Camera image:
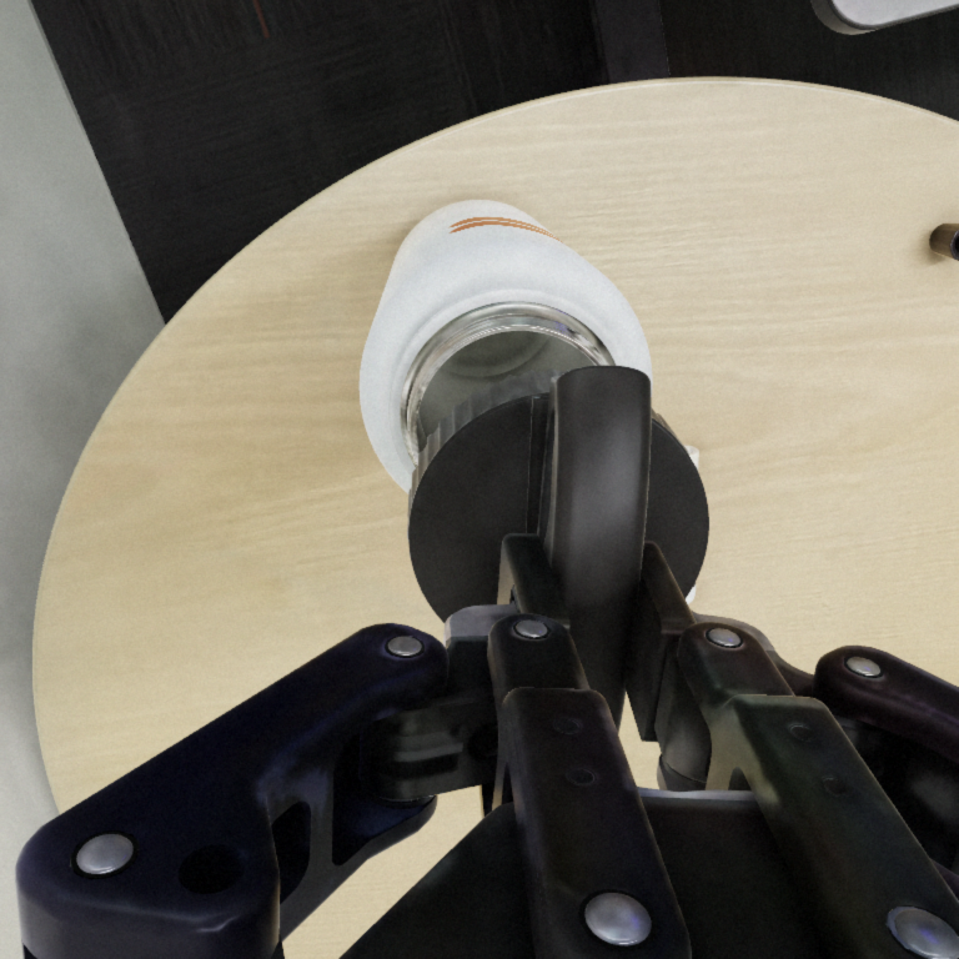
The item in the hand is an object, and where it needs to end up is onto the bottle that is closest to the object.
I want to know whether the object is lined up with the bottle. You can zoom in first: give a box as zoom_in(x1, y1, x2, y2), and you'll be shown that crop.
zoom_in(260, 180, 760, 680)
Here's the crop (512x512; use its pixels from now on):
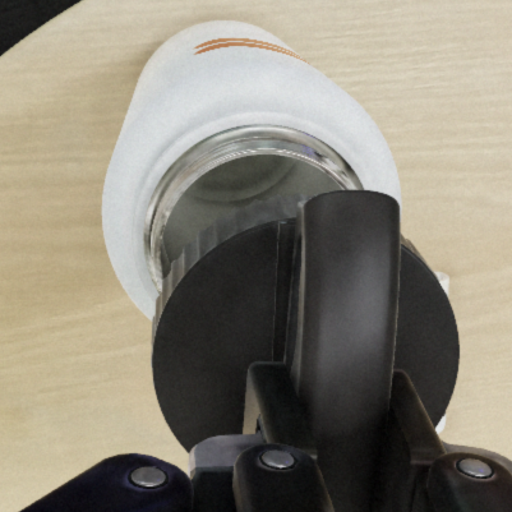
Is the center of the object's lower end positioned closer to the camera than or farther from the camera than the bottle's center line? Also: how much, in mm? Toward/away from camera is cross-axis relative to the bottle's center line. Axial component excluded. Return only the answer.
farther, 12.3 mm
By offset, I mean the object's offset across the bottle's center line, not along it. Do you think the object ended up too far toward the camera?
No
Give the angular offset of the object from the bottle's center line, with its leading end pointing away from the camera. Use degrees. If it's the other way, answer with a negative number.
1
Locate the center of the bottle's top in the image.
(263, 256)
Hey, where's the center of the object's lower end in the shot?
(296, 332)
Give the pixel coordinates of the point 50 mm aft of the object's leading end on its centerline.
(325, 429)
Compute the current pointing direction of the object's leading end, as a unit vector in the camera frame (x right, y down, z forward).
[-0.04, -0.34, 0.94]
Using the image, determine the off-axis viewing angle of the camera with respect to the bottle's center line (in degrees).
19 deg
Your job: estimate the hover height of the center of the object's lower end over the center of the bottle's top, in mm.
25.3 mm
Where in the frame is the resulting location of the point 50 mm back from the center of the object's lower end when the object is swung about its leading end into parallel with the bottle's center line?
(328, 434)
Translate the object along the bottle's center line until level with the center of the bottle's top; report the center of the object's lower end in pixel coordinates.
(284, 295)
